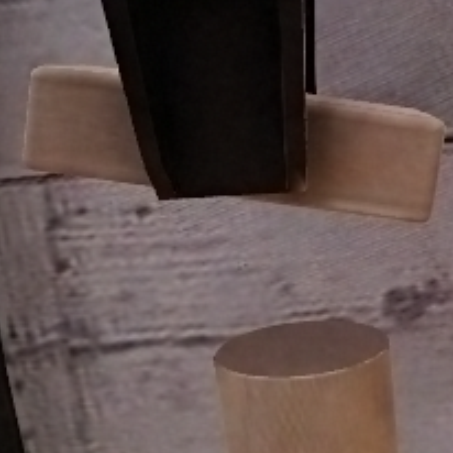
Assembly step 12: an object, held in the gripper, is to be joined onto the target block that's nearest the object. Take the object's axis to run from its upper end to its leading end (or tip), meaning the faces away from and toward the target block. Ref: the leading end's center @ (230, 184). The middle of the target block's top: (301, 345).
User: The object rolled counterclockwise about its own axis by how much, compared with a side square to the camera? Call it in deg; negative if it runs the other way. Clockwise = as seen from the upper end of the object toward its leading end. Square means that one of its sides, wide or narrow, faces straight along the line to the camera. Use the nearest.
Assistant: -4

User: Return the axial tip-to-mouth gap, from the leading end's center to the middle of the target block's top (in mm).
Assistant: 27.5 mm

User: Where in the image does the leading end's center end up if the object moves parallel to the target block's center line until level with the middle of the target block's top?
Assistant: (250, 347)
